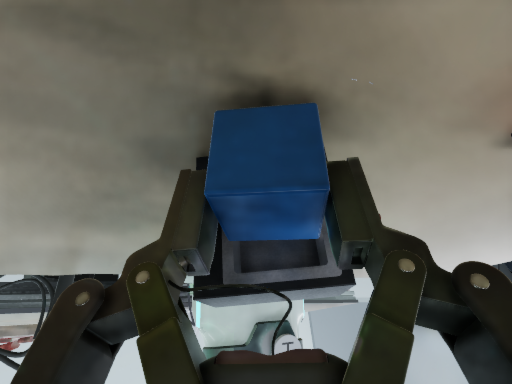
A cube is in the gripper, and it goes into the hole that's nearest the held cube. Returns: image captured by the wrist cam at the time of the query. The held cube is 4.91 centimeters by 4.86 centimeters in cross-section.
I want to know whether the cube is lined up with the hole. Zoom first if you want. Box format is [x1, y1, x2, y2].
[160, 80, 390, 310]
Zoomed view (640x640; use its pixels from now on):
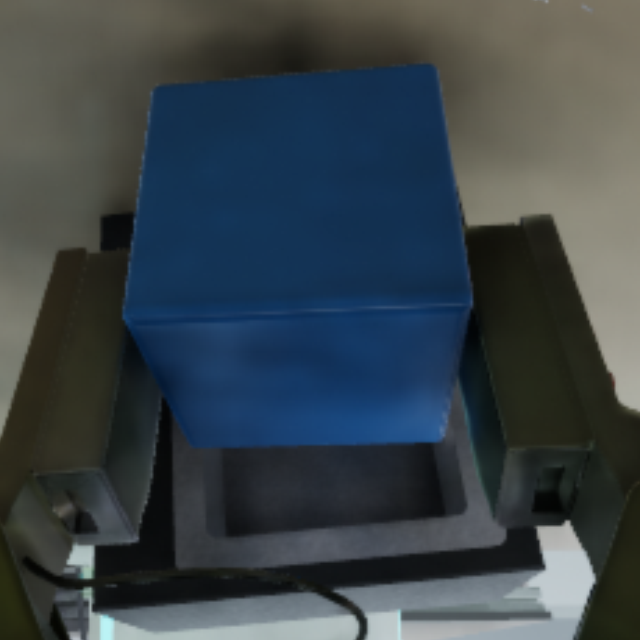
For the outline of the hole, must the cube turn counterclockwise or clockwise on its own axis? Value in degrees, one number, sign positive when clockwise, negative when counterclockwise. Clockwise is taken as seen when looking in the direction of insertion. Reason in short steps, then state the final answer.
Across its leading end, its midline runs from [196, 343] to [432, 333]
Matched to the hole, that would run from [195, 351] to [430, 324]
So it's rolled about 5° clockwise
So: -5
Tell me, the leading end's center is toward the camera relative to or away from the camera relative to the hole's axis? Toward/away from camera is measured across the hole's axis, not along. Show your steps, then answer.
Leading end at [312, 338], hole at [322, 404]
Gap along the axis ≈ 5.9 mm
Pushed straight in, it lands at [313, 349]
Its miss has a component of 55.1 px away from the camera
Scale that way ≈ 4.44 px/mm
Offset = 55.1 / 4.44 = 12.4 mm
So: away
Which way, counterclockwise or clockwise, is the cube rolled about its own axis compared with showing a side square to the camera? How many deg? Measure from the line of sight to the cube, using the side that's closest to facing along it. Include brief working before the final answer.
Across its leading end, its midline runs from [196, 343] to [432, 333]
Square to the camera, that would run from [195, 352] to [430, 324]
So it's rolled about 5° clockwise
So: 5 deg clockwise
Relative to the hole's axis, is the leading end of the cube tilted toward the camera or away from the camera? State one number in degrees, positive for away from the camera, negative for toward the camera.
-5
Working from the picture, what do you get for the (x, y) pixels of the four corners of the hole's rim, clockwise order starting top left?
[196, 310], [424, 284], [469, 514], [205, 540]
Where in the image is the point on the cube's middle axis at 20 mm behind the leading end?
[305, 284]
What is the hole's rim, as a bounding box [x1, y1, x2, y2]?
[196, 284, 469, 540]
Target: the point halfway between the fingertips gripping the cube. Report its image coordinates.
[301, 257]
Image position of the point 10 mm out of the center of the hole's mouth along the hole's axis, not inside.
[320, 386]
